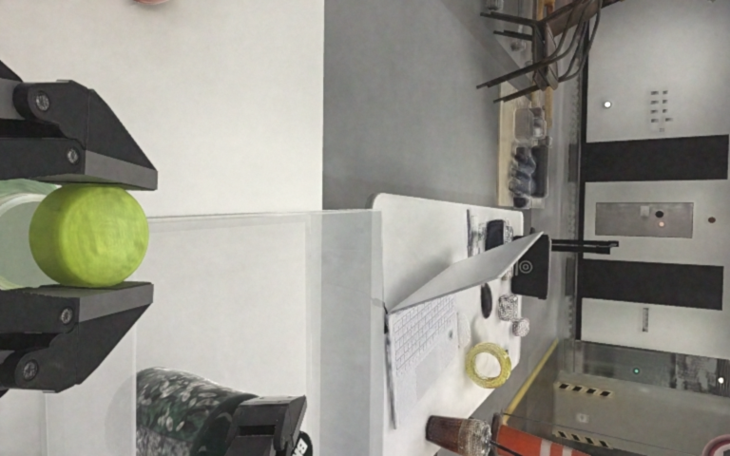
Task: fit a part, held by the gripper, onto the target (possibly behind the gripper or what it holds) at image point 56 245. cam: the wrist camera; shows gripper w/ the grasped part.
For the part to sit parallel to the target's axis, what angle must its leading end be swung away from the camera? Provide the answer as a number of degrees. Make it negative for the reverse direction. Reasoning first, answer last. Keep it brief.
If it were straight, the part would be seen about 30° from end-on
It's seen about 35° from end-on
Its back end leans 35 - 30 = 5° further from the camera, so its leading end points nearer to the camera
So: 5
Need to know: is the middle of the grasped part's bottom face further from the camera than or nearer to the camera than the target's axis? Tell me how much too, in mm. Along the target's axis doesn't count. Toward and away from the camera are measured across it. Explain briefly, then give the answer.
Leading end at (82, 235), target at (56, 245)
Gap along the axis ≈ 4.0 mm
Pushed straight on, it lands at (74, 234)
Its miss has a component of 17.2 px further from the camera
Scale that way ≈ 3.49 px/mm
Offset = 17.2 / 3.49 = 4.9 mm
So: 4.9 mm further
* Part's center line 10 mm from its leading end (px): (105, 235)
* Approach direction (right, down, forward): [-0.87, -0.03, 0.49]
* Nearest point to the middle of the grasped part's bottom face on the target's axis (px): (63, 246)
